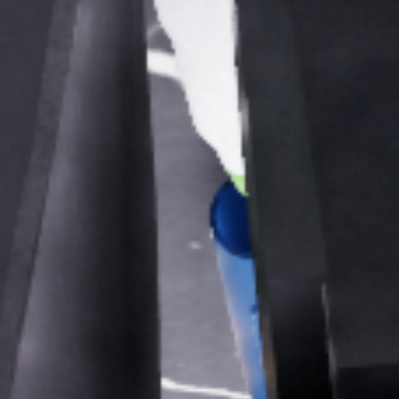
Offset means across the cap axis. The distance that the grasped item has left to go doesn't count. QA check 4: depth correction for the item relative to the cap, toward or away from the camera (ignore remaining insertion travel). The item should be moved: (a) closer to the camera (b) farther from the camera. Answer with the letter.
b
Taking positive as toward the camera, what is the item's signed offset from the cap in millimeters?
+3 mm
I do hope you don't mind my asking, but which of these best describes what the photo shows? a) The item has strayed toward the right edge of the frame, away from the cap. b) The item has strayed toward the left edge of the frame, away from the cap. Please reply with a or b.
b
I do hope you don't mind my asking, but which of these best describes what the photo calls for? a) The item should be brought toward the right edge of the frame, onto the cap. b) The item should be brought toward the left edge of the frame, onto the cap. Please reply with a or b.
a
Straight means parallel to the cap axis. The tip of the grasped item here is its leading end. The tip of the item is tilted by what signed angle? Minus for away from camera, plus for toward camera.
-1.6°
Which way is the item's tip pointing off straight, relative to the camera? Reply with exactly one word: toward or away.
away
